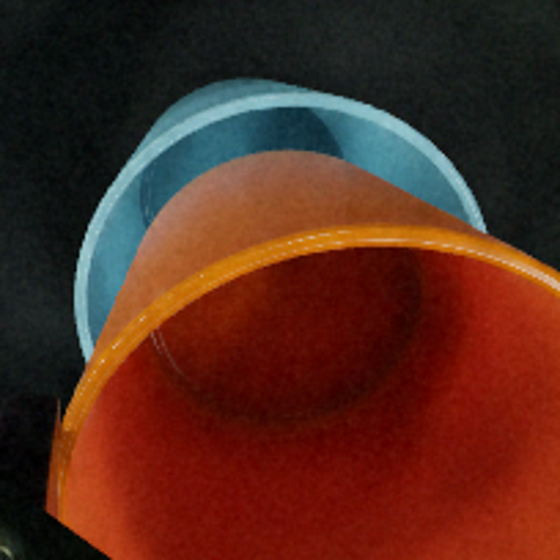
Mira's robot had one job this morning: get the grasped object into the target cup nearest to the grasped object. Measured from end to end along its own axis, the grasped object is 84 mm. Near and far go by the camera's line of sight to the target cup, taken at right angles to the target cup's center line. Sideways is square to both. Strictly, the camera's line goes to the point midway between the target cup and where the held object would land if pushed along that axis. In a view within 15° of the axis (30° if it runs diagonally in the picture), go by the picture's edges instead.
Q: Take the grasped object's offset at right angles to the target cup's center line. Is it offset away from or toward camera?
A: Toward
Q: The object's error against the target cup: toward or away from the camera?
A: Toward
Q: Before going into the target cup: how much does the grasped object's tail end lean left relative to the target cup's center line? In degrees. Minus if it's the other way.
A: 0
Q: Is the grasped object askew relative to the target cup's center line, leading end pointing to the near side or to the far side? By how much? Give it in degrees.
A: 1 deg to the near side
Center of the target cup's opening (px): [282, 303]
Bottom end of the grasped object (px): [277, 292]
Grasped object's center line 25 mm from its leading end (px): [295, 344]
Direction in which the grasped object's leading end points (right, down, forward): [0.04, -0.41, 0.91]
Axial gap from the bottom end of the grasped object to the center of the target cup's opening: 1.4 mm
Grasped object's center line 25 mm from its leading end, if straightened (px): [295, 342]
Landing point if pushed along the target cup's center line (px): [276, 290]
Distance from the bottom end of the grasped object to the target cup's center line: 2.9 mm
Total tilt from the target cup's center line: 1 deg
